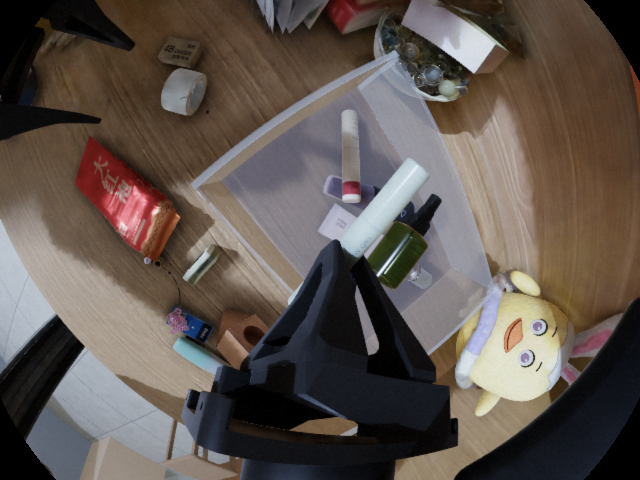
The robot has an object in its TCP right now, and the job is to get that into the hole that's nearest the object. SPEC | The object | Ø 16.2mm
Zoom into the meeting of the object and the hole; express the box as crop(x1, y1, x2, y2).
crop(230, 290, 350, 410)
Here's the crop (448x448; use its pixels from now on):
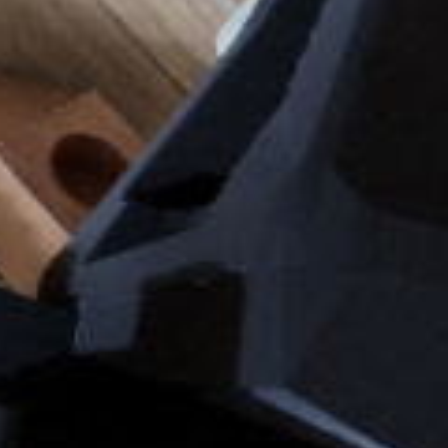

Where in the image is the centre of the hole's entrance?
(93, 171)

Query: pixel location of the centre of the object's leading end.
(255, 60)

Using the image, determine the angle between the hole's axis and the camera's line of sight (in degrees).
44°

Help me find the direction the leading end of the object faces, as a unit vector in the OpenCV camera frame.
[-0.56, 0.71, 0.42]

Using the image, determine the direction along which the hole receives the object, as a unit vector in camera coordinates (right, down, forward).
[-0.56, 0.76, 0.33]

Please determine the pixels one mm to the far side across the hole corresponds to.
3.1

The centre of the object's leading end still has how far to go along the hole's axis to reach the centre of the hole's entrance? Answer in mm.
61 mm

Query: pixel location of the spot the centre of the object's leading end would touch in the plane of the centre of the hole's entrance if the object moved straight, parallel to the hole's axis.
(108, 235)

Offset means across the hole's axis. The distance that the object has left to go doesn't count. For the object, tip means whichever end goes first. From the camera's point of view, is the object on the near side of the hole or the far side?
The near side.

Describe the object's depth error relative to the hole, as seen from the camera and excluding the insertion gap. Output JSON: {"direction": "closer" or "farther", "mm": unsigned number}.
{"direction": "closer", "mm": 13}

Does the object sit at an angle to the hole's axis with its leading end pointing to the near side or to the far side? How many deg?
Far side, 5°
